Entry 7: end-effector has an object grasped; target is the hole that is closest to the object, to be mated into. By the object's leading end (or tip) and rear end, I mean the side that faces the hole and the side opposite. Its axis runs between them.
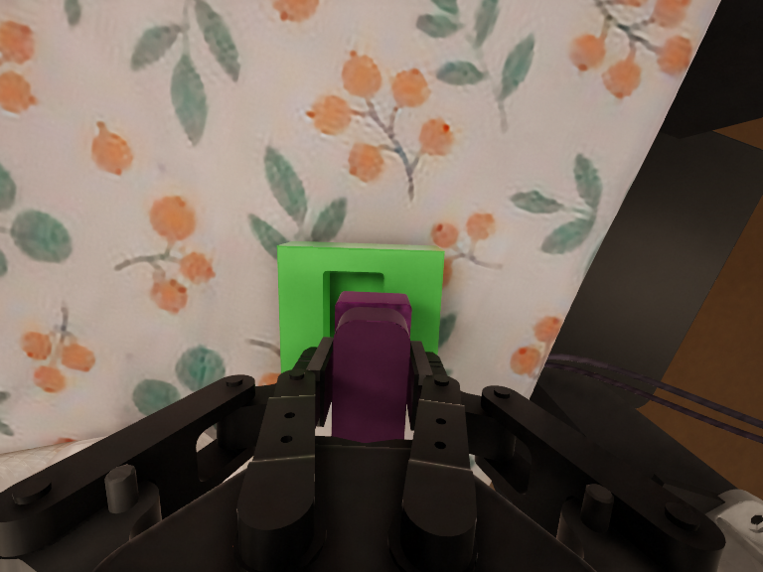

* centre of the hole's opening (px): (352, 329)
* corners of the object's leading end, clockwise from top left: (340, 290), (408, 293), (400, 416), (337, 413)
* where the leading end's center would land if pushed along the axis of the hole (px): (373, 338)

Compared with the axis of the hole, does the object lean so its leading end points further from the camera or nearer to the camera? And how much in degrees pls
0°

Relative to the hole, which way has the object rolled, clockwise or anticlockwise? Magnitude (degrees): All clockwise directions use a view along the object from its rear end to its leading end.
1° clockwise

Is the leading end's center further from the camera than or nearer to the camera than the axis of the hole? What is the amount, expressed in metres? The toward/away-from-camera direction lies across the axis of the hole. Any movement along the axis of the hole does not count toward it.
0.0027 m further

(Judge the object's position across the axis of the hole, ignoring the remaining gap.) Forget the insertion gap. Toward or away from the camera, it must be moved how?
Toward the camera

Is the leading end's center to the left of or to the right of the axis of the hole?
right

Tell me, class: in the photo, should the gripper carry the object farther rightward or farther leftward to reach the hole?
It should carry it farther leftward.
